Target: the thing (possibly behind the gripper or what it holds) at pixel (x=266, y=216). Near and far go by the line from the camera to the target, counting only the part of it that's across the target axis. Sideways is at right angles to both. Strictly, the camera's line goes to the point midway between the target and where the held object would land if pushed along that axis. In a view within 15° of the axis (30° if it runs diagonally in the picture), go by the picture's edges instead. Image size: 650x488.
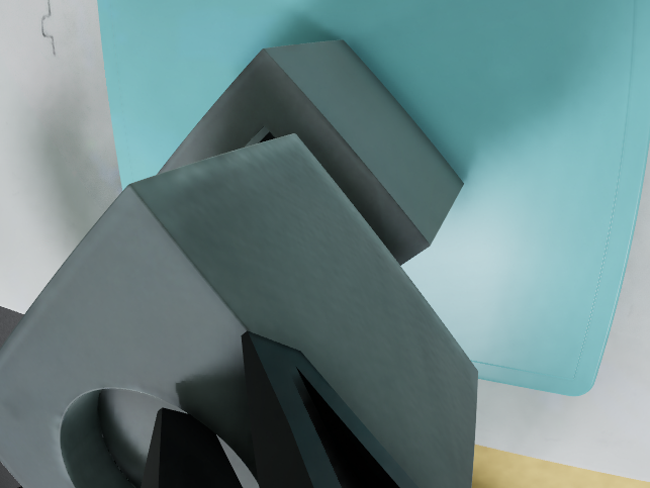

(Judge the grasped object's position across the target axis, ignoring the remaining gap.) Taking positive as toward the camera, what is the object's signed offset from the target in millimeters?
+1 mm
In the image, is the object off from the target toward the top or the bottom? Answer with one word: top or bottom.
bottom
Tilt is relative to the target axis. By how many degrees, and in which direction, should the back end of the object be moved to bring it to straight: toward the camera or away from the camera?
9°, away from the camera
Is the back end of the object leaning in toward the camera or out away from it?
toward
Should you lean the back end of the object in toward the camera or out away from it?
away
